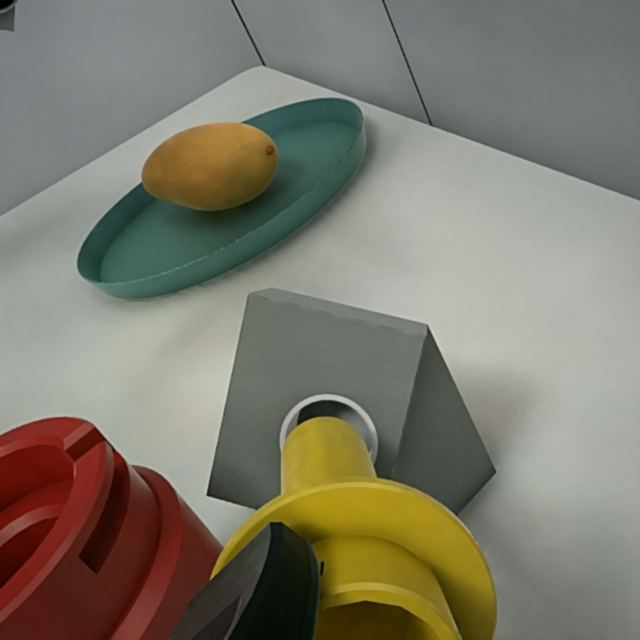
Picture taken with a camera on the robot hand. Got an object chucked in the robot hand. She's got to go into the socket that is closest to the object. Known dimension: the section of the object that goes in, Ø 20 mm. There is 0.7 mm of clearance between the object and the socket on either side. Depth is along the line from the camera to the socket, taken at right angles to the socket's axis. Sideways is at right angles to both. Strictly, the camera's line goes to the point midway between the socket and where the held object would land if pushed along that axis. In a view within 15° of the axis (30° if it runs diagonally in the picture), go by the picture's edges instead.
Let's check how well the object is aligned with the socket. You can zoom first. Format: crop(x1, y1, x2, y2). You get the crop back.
crop(120, 300, 420, 600)
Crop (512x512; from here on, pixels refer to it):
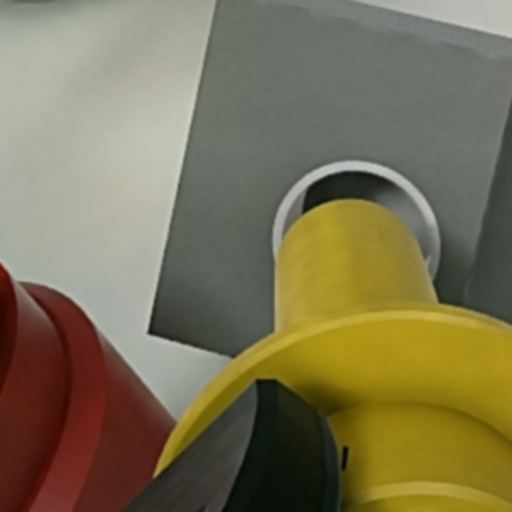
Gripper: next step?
Tilt the object's tail end 13° to the left, pivoting on its leading end. Shift the object 0.7 mm to the left and 0.7 mm nearer to the camera. Then guide it straight in.
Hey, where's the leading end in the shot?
x=348, y=268
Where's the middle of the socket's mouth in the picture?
x=355, y=244
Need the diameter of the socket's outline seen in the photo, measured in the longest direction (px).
152
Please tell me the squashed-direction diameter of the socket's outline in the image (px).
144
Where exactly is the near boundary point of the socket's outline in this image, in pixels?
x=390, y=179
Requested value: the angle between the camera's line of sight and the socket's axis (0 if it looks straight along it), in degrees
17
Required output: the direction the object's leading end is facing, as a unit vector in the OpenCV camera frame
[-0.05, -0.17, 0.98]
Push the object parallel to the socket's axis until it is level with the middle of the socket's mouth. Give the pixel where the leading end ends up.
x=357, y=251
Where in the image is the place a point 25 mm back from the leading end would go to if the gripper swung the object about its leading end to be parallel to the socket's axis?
x=316, y=330
